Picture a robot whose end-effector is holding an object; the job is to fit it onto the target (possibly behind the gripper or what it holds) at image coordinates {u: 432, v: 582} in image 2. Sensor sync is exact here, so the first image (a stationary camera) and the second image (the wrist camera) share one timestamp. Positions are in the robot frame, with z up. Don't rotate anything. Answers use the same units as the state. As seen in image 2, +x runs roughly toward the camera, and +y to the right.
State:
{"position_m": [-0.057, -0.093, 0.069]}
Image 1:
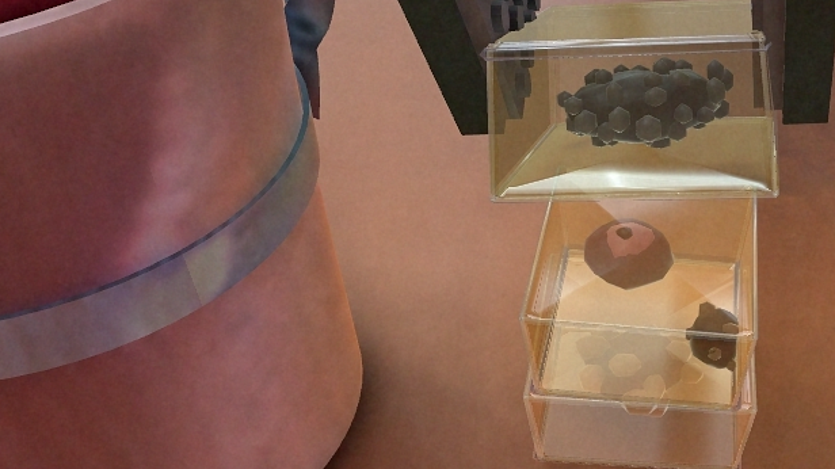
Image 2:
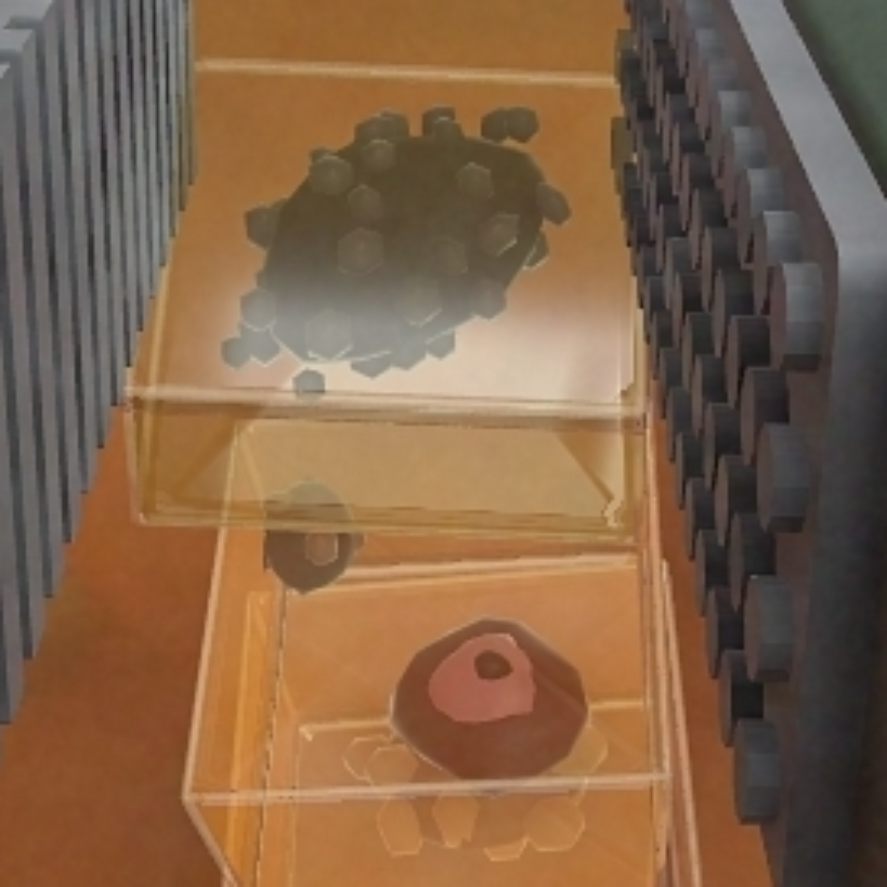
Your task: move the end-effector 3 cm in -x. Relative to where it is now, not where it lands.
[-0.030, 0.000, 0.000]

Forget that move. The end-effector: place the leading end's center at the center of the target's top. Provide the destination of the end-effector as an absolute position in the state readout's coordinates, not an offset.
[-0.050, -0.093, 0.050]
